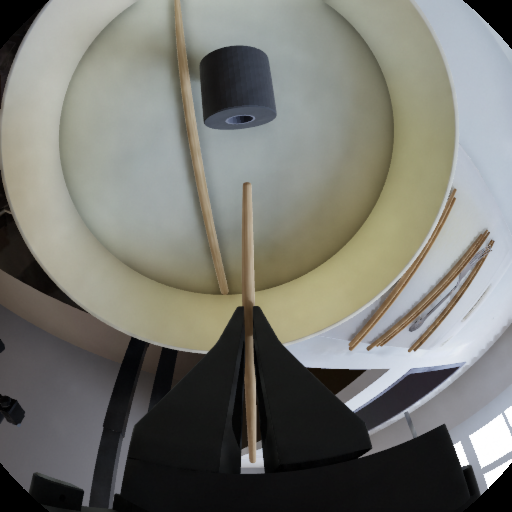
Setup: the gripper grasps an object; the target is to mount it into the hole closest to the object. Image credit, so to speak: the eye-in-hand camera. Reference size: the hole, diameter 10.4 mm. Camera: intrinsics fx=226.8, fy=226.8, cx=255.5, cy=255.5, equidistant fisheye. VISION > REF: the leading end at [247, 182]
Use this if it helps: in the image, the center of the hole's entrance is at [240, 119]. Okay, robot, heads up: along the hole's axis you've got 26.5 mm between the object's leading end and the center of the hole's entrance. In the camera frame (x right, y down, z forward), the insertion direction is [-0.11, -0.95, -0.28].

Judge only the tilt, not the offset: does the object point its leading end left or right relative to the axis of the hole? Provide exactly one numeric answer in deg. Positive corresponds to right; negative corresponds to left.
6

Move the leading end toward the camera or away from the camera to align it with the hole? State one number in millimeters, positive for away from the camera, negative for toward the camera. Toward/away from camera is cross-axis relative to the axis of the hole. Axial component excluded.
-2

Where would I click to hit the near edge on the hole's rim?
[239, 115]

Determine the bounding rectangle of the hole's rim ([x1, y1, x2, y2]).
[227, 115, 253, 123]

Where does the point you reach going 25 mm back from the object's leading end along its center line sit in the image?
[247, 241]

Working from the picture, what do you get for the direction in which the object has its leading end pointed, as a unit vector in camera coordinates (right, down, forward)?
[0.00, -0.96, -0.28]

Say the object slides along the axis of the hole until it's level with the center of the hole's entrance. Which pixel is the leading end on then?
[240, 121]

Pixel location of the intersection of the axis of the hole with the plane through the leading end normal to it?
[247, 181]

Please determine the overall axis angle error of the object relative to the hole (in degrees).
6
